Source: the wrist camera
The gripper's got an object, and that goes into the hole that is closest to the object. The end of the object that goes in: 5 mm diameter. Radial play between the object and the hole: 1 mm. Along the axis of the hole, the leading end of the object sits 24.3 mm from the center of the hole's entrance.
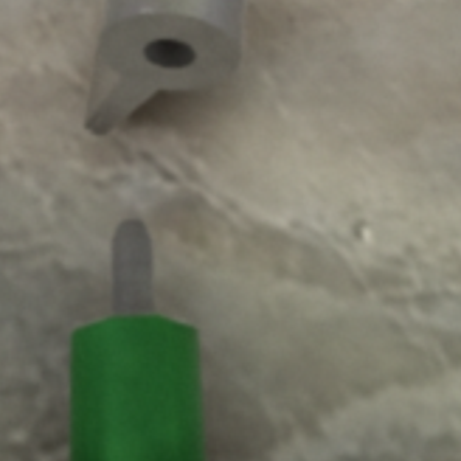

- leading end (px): (131, 222)
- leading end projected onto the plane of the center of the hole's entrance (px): (153, 53)
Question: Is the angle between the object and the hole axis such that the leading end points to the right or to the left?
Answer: left
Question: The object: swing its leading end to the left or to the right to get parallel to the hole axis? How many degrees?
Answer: 8° right
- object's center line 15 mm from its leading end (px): (134, 348)
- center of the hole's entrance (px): (169, 54)
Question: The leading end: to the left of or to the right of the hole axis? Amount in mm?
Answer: 2.1 mm left
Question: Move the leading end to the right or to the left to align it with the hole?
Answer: right
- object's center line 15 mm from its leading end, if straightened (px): (115, 347)
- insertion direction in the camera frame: [0.12, -0.84, 0.53]
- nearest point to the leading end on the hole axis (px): (149, 223)
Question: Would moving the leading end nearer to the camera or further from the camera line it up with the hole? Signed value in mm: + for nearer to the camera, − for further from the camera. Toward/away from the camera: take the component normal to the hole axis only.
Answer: 0.5
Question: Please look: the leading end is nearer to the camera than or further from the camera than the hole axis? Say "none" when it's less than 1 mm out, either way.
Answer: none
